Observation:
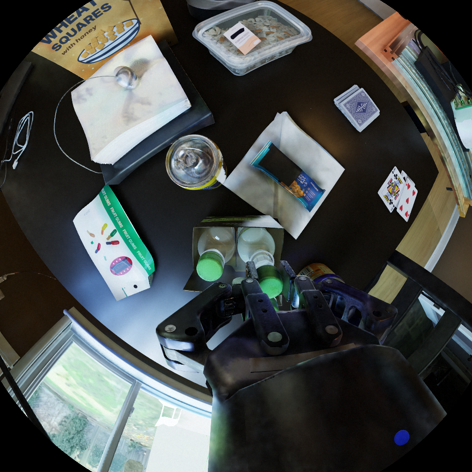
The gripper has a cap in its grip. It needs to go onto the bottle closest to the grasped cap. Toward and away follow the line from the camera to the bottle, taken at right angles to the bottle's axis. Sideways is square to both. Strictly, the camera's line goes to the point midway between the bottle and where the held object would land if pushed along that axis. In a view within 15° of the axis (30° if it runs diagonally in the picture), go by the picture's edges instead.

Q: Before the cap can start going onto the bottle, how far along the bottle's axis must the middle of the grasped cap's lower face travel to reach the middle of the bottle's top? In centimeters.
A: 0.9 cm
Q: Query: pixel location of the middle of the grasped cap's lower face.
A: [266, 276]
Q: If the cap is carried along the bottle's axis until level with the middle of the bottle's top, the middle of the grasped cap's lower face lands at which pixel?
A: [264, 272]
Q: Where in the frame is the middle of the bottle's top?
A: [264, 269]
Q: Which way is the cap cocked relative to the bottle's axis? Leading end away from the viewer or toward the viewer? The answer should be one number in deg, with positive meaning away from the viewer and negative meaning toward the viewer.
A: -8
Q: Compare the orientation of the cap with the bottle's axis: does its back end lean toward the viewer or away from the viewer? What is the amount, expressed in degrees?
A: 8° away
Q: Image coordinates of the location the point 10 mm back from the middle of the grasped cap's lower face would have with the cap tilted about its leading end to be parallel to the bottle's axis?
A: [268, 281]
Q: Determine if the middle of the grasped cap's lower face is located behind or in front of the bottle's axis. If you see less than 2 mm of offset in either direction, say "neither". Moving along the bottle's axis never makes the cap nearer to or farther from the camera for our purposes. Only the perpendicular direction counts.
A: behind
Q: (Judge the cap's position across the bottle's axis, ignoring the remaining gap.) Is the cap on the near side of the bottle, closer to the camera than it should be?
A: No
